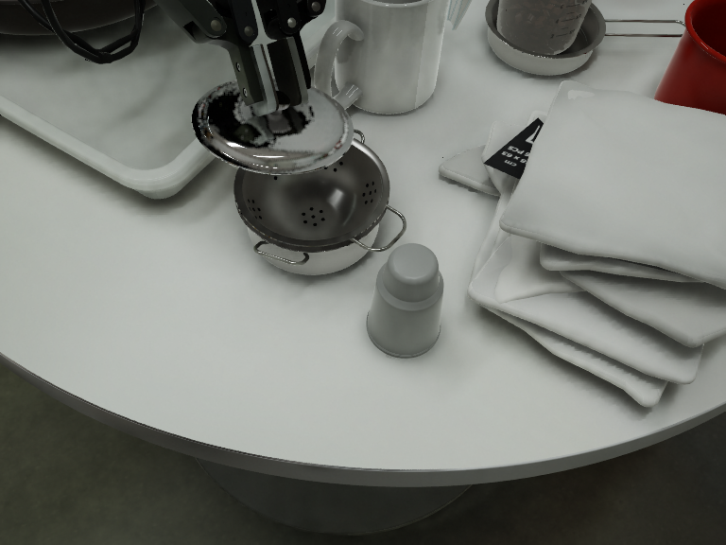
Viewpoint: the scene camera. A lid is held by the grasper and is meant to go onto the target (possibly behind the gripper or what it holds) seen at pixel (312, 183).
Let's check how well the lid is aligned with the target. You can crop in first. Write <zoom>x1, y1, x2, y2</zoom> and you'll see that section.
<zoom>130, 10, 470, 350</zoom>
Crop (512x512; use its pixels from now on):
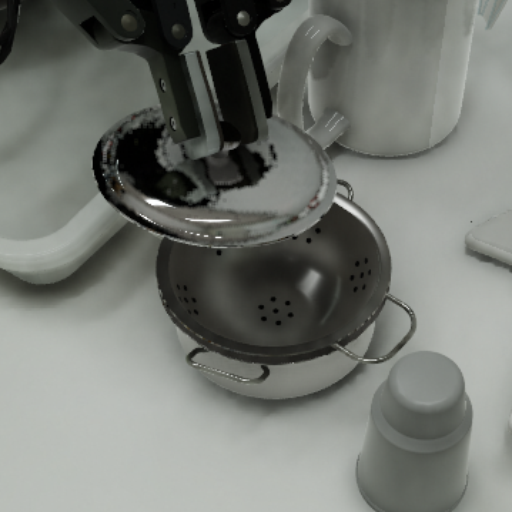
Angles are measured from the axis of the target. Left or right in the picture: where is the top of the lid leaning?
Right
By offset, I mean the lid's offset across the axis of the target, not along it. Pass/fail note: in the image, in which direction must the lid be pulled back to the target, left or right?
Right
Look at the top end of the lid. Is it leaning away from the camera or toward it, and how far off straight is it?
Away from the camera, 8 degrees
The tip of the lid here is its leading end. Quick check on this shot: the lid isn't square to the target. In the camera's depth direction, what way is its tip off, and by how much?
Toward the camera, 8°
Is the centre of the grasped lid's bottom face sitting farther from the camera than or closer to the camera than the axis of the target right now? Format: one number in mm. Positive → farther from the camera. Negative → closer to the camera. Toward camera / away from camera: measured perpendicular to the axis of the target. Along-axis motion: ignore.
12.5
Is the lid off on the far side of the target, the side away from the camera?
Yes
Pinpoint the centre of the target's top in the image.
(274, 261)
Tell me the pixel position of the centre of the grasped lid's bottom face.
(216, 170)
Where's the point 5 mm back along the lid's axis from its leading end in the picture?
(217, 160)
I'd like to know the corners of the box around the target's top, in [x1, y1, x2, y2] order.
[155, 177, 391, 355]
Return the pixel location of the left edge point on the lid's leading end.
(92, 162)
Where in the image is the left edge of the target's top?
(154, 267)
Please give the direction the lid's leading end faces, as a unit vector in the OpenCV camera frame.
[-0.15, 0.68, 0.71]
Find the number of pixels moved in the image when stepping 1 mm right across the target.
2.3
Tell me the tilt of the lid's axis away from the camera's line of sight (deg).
55
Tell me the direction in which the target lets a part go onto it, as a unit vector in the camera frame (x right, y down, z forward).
[-0.04, 0.57, 0.82]
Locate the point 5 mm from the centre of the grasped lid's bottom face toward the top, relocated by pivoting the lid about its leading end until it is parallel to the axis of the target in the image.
(215, 161)
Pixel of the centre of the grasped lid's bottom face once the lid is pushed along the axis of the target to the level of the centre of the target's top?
(222, 242)
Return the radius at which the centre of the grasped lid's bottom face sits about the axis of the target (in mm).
24.8
